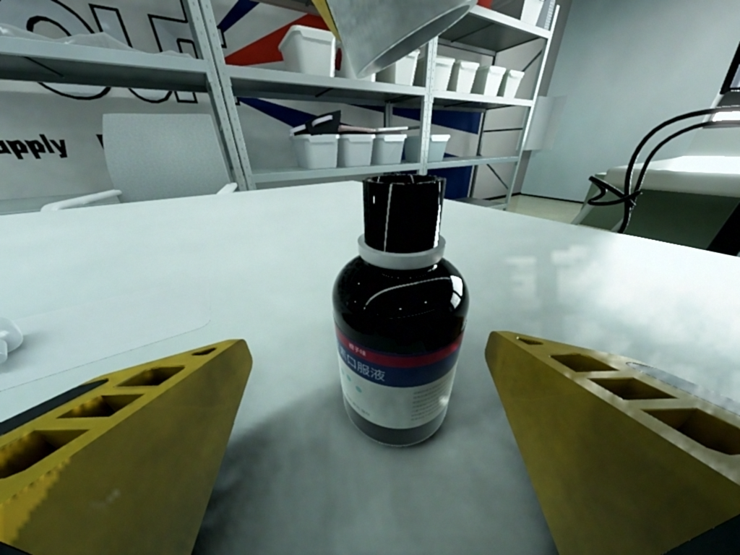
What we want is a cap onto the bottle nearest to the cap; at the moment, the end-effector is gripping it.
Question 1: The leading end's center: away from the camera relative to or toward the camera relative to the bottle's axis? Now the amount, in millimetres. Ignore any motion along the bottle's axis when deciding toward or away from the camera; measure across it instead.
Can't tell exactly from this view: somewhere between 10.0 mm toward and 0.0 mm. I'd look again from closer, or from another side.
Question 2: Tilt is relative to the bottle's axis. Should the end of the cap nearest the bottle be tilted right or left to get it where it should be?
left
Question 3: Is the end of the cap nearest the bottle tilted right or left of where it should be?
right
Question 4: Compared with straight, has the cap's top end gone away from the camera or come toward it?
Toward
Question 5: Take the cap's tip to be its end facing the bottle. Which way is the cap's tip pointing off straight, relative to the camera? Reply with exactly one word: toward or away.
away
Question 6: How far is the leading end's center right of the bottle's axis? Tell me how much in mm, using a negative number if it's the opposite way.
0.5
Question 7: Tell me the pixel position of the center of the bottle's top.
[403, 178]
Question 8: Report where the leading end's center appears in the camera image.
[411, 44]
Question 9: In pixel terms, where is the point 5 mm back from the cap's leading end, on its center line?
[403, 14]
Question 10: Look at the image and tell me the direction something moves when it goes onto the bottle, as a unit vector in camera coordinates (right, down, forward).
[0.02, 0.88, 0.48]
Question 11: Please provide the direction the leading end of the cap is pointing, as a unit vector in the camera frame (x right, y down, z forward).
[0.42, 0.75, 0.51]
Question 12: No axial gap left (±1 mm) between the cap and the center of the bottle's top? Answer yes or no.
No
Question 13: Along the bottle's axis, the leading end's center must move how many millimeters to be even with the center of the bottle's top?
27.6 mm
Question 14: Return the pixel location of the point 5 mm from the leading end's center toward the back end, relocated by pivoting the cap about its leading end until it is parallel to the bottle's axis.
[413, 12]
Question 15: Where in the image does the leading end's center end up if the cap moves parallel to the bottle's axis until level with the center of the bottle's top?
[405, 179]
